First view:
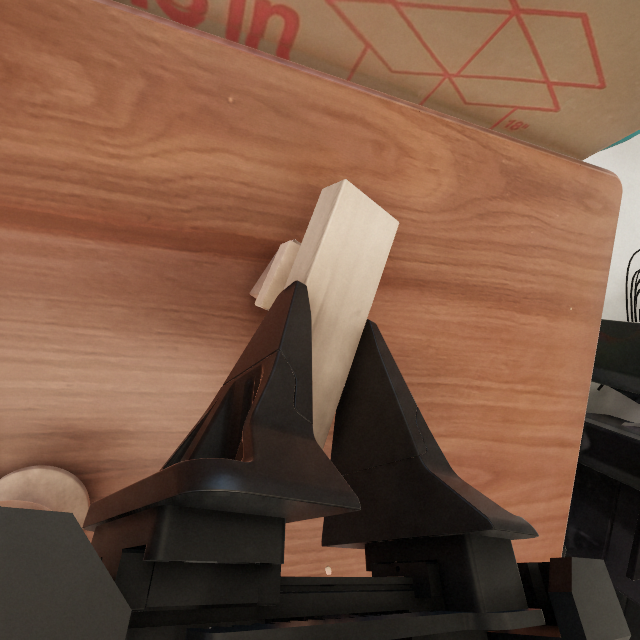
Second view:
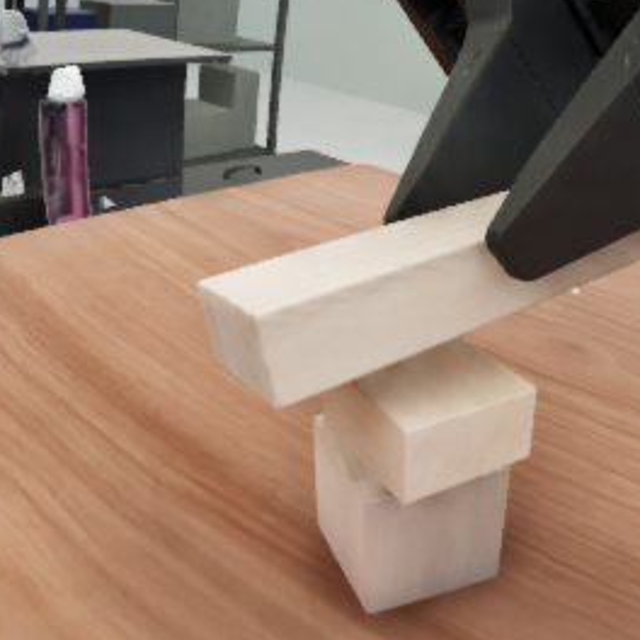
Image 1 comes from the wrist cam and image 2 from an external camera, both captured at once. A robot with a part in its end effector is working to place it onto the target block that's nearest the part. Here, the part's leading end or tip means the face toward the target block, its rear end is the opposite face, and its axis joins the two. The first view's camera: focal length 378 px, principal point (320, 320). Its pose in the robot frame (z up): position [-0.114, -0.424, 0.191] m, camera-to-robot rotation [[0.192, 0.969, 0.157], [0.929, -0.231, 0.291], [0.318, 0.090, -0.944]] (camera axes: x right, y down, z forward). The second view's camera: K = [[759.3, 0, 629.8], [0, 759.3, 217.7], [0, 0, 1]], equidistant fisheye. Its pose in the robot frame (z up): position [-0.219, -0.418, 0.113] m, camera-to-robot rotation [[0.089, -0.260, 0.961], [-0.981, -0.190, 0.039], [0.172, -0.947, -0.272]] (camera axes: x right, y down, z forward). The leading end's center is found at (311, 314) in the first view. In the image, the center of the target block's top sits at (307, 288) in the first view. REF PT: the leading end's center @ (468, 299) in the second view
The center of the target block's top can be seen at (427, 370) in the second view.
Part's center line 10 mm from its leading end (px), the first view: (326, 315)
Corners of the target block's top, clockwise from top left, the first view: (290, 238), (353, 271), (324, 336), (259, 306)
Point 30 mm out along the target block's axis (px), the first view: (334, 289)
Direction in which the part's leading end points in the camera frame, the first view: [-0.57, -0.05, 0.82]
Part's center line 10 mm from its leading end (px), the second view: (460, 246)
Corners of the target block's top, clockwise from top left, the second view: (318, 349), (446, 322), (541, 388), (403, 431)
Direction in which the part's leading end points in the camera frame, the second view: [0.10, 0.97, 0.23]
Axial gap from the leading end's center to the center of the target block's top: 11.4 mm
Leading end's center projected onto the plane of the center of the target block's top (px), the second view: (463, 354)
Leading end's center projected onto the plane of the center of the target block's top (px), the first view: (302, 312)
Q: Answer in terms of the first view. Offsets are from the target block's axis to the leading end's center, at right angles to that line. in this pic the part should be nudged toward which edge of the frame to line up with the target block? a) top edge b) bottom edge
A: a
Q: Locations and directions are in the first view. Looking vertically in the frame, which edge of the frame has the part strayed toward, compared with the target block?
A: The bottom edge
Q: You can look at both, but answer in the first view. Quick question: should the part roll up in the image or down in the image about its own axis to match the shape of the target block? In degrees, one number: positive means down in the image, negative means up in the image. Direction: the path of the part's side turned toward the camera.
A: 0
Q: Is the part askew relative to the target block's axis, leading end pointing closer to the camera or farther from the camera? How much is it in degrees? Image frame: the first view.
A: Closer, 15°
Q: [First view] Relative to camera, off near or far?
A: Near
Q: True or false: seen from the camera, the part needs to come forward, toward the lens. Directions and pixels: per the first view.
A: False
